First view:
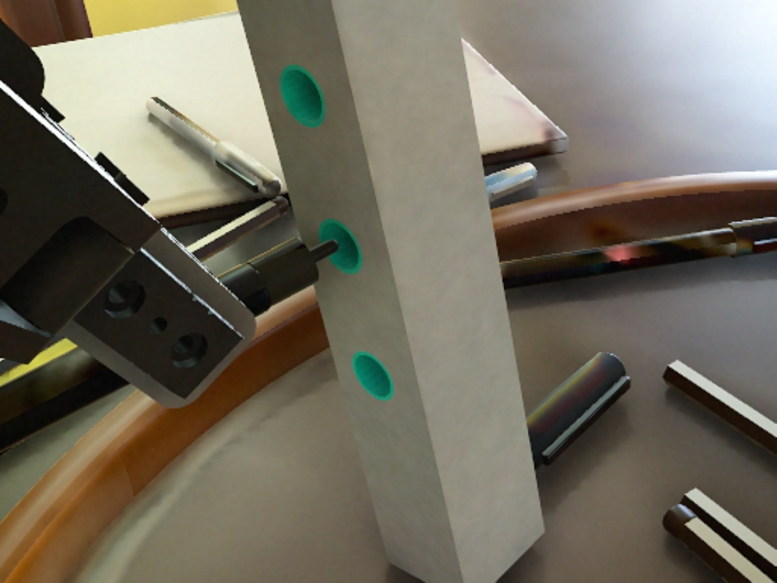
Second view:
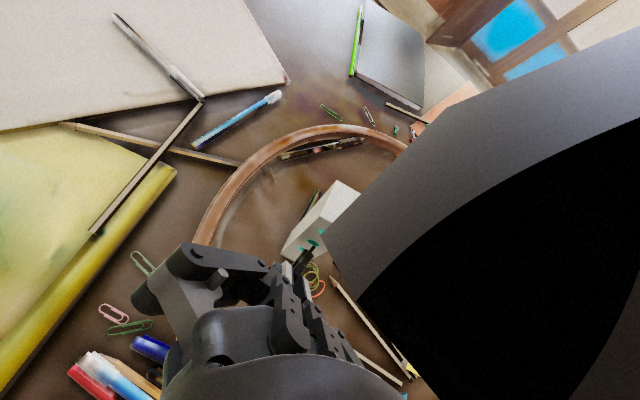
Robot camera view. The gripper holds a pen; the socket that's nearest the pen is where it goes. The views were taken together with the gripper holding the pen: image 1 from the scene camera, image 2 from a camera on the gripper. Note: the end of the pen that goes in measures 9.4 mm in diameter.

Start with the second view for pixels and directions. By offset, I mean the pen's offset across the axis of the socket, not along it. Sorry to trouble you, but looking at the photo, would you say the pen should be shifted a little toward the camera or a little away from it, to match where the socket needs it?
away
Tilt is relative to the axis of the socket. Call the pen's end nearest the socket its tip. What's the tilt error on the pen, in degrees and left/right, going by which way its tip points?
13.4° right
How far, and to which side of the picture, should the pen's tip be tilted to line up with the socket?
13.4° to the left
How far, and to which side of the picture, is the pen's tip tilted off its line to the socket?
13.4° to the right
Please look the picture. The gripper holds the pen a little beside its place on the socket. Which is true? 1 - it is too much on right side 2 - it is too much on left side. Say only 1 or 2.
1
